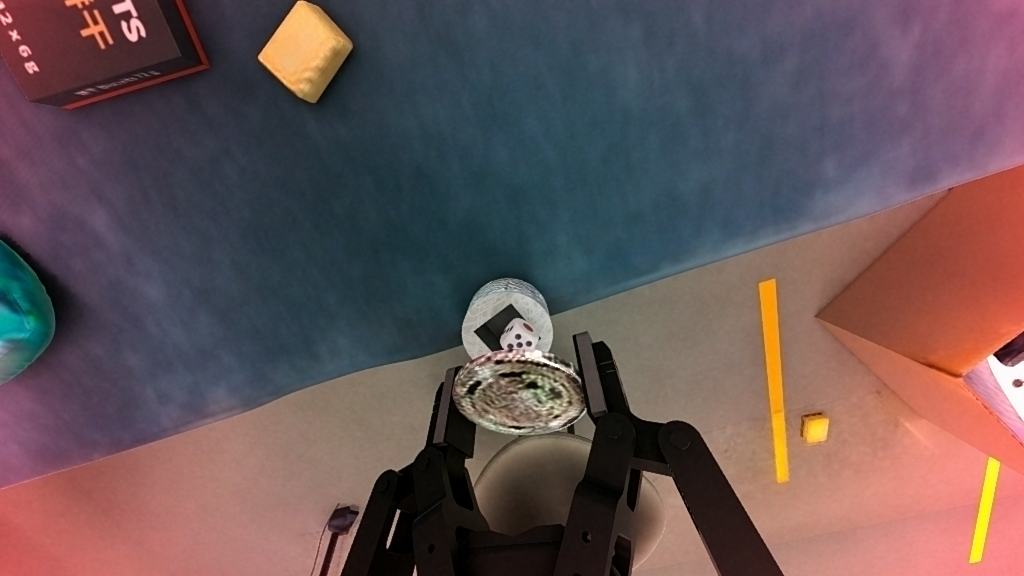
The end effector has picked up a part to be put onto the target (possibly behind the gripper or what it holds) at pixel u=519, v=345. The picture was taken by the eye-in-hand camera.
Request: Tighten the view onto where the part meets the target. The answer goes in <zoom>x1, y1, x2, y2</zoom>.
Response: <zoom>410, 260, 620, 470</zoom>
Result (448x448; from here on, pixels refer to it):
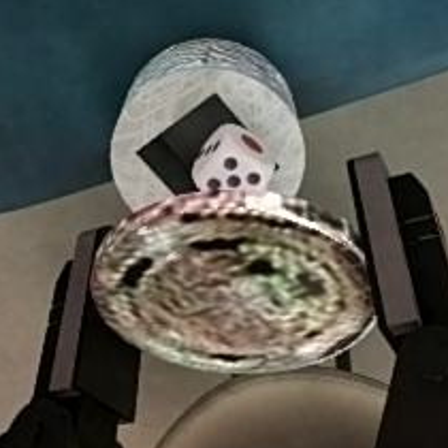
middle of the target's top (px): (233, 181)
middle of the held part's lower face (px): (236, 285)
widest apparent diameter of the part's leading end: 290 px
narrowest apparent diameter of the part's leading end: 169 px
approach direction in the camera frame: [0.01, -0.32, 0.95]
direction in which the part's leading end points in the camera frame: [0.04, -0.61, 0.79]
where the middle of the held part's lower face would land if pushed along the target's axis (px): (234, 182)
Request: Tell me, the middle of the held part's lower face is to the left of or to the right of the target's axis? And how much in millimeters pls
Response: right, 0.1 mm
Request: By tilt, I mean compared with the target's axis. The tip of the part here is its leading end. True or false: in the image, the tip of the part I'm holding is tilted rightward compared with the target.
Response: True
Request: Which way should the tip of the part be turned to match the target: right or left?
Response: Left
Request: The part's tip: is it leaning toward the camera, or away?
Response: toward
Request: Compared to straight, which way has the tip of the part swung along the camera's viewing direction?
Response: Toward the camera
